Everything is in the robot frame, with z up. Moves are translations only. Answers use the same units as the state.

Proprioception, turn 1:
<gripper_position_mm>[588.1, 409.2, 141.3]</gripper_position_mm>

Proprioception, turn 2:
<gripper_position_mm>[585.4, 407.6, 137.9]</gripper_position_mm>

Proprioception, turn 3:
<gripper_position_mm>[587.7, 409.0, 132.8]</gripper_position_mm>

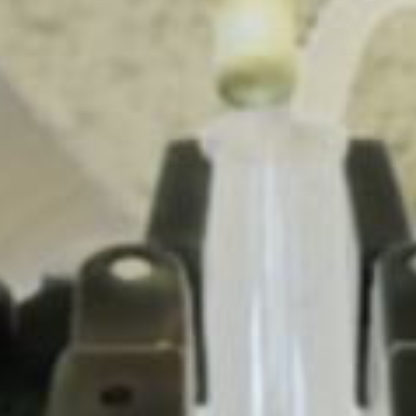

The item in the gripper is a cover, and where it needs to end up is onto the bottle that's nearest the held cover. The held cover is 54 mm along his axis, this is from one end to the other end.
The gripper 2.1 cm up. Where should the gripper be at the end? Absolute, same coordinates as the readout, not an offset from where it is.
[587.7, 409.0, 153.8]
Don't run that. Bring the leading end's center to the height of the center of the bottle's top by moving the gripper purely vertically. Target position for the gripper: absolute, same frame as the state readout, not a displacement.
[587.7, 409.0, 127.7]
